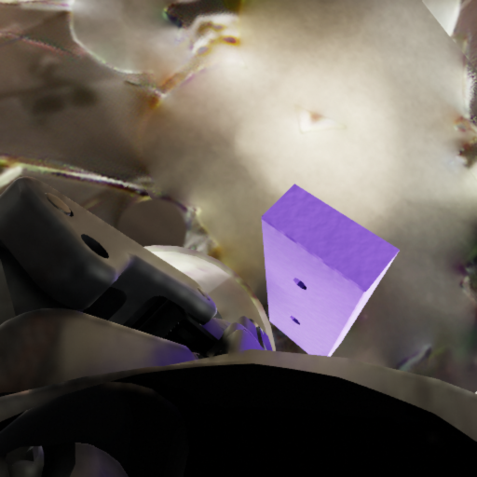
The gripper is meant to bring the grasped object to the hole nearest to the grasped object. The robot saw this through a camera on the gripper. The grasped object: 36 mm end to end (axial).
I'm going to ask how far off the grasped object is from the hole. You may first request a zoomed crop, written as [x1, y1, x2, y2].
[230, 260, 330, 360]
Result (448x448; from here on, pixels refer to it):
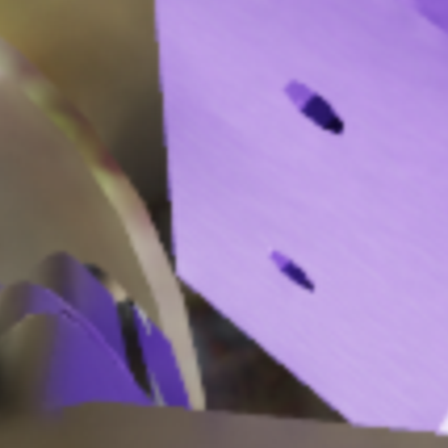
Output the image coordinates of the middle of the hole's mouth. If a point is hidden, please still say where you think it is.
[312, 106]
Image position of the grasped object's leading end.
[104, 282]
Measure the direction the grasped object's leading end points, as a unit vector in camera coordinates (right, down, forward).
[0.63, -0.64, 0.43]
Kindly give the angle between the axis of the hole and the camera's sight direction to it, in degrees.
71°
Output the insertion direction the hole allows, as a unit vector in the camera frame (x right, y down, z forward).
[0.68, -0.67, 0.30]
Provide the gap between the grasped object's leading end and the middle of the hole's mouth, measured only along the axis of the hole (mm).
26.5 mm
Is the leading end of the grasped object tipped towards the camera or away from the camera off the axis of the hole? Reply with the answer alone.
away
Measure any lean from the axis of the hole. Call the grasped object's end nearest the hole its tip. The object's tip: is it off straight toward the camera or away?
Away, by 8°.
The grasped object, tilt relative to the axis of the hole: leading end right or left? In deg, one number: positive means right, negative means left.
-2
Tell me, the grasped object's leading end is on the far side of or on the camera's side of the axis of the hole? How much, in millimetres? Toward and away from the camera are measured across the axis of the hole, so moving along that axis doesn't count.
far side, 1.8 mm
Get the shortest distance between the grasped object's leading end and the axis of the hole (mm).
4.1 mm
